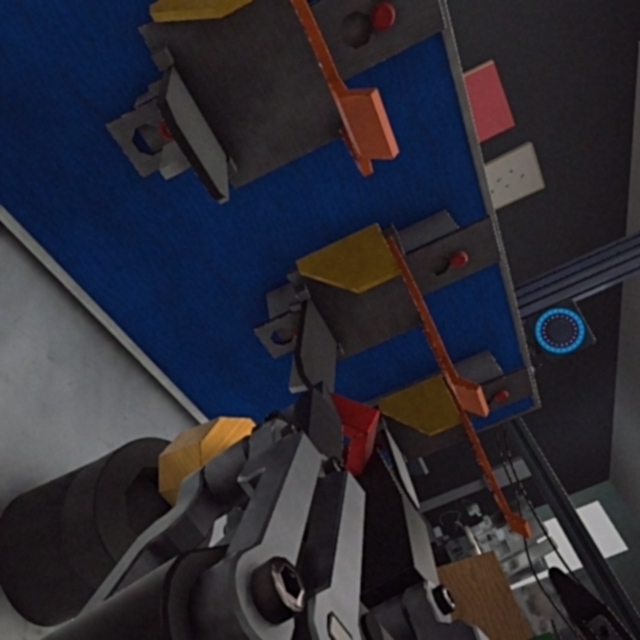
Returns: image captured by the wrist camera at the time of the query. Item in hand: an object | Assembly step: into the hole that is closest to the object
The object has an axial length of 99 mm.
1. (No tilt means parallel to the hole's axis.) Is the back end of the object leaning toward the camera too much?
Yes
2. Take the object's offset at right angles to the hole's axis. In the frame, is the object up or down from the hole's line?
It's up from the line in the frame.
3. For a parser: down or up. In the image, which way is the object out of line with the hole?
up
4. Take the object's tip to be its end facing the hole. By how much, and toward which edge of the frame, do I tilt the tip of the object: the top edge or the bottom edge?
5° toward the bottom edge
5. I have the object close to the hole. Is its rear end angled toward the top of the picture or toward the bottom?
Bottom
